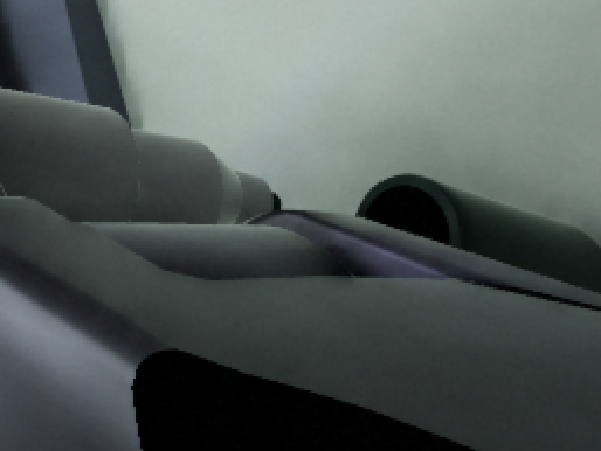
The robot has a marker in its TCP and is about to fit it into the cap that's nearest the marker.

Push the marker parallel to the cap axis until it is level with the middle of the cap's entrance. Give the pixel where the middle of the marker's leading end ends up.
(363, 228)
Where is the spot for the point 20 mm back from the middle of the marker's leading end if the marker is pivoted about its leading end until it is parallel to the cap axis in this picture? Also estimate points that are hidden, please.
(158, 173)
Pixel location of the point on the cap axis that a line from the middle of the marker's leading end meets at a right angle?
(313, 211)
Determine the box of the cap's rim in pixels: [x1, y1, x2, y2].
[361, 185, 450, 289]
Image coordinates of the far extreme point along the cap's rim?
(362, 224)
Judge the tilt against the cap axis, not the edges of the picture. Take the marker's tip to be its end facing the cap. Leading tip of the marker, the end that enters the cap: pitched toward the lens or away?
Away
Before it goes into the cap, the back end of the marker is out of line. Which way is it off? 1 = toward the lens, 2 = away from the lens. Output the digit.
1
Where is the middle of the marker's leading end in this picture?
(276, 205)
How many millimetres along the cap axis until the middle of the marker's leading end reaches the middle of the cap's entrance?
16.6 mm
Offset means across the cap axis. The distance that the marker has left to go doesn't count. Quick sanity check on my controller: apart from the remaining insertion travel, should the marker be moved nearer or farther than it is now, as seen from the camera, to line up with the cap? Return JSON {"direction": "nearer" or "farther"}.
{"direction": "nearer"}
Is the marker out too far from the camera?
Yes
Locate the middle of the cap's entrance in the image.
(403, 236)
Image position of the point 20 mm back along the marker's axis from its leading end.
(161, 187)
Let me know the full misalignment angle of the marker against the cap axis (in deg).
6
